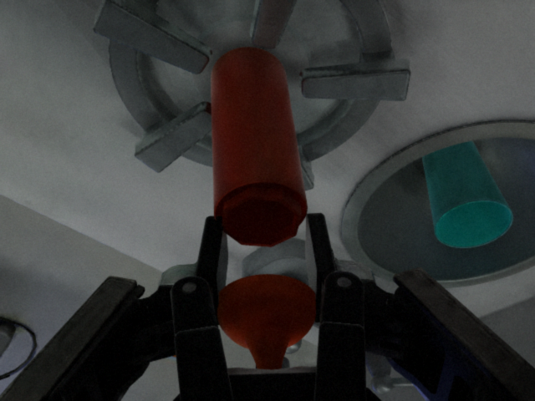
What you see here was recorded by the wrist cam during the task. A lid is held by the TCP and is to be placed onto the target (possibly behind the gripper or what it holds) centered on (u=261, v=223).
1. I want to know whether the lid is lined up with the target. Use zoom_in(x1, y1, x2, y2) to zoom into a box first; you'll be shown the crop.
zoom_in(100, 70, 410, 380)
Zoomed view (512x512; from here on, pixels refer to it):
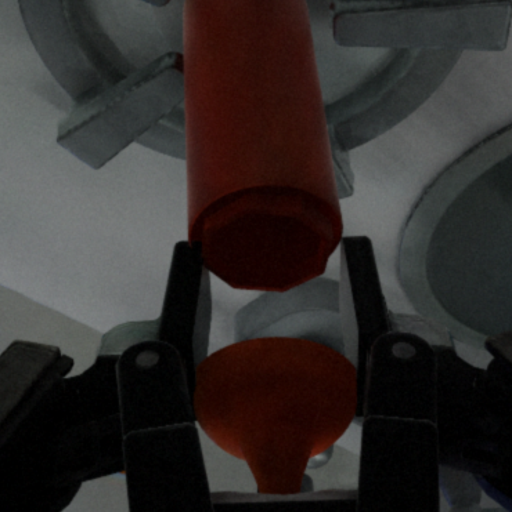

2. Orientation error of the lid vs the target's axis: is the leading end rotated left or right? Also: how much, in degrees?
right, 1°

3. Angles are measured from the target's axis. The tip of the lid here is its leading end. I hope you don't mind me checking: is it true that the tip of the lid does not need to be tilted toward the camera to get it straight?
No

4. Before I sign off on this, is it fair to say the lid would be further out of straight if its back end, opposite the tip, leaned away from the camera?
No

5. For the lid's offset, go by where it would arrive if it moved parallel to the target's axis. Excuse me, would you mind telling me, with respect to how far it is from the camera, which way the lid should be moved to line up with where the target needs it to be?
Nearer the camera

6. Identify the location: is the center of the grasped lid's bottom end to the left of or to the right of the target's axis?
right

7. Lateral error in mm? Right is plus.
1.7 mm

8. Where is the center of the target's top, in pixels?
(266, 252)

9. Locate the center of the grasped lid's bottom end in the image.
(274, 387)

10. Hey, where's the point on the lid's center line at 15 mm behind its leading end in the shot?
(274, 452)

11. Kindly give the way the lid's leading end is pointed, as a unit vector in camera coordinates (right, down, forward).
[0.00, -0.69, 0.72]

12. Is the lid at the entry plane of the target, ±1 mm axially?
no

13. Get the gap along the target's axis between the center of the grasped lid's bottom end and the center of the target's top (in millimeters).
26.9 mm

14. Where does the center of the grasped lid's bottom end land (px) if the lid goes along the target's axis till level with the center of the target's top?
(274, 283)
